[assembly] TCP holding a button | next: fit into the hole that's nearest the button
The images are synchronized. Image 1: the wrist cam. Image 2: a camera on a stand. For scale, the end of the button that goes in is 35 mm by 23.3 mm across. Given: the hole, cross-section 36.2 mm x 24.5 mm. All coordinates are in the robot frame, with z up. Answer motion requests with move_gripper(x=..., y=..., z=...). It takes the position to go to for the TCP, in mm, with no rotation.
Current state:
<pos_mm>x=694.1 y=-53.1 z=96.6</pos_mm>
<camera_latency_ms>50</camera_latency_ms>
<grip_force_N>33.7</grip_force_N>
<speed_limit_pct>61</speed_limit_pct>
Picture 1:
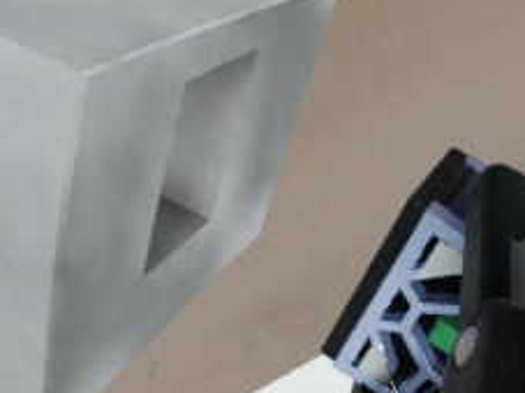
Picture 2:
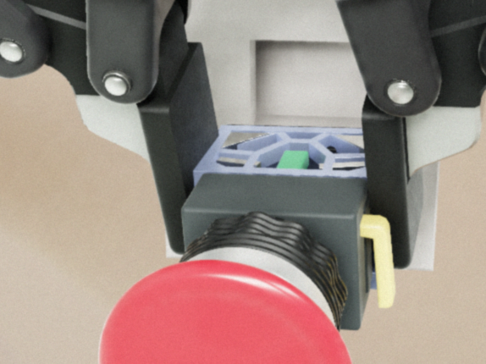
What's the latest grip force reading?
33.7 N
